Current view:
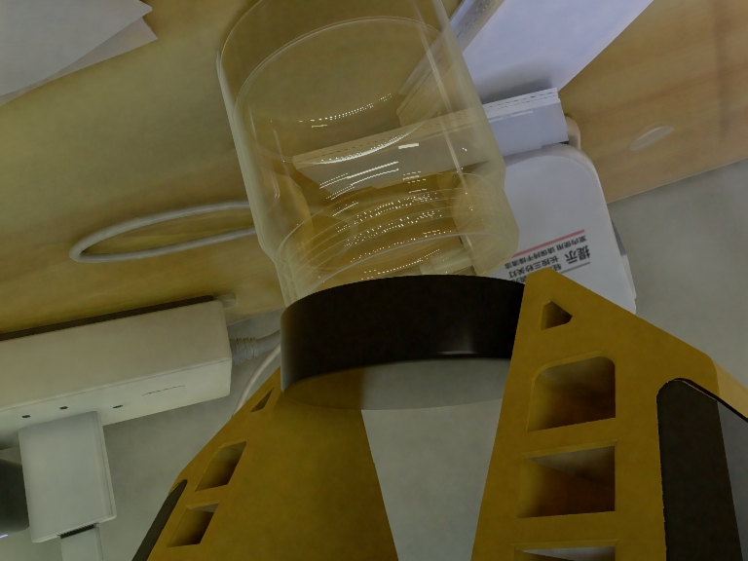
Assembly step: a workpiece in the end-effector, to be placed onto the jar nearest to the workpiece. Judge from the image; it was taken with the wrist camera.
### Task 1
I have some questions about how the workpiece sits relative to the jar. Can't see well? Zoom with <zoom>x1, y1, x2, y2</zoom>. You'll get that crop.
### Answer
<zoom>190, 30, 600, 440</zoom>
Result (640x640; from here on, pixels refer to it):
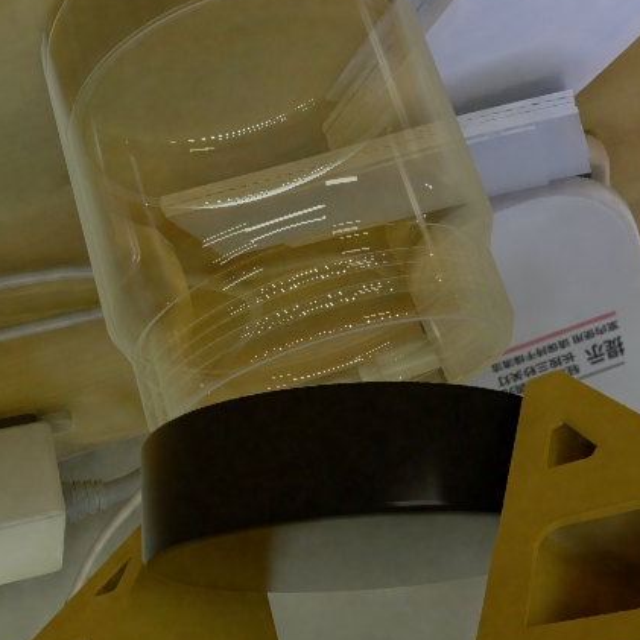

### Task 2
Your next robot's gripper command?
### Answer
Swing the workpiece's rear end 12° right and 4° to the far side, pivoting on its leading end. Then guide it straight on.

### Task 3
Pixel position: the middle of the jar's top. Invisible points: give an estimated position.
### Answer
(337, 394)

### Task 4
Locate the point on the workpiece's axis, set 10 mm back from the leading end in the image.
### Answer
(359, 528)

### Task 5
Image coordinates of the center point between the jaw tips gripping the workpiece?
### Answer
(373, 462)

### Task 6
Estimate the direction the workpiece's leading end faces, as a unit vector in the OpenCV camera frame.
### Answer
[-0.06, -0.94, 0.34]

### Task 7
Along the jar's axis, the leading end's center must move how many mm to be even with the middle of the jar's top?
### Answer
6.5 mm

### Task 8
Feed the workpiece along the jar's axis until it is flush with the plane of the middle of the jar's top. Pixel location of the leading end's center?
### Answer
(336, 394)

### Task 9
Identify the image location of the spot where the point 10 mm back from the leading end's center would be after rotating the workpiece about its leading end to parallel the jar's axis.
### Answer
(378, 525)

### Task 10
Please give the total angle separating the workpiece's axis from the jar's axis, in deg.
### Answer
13
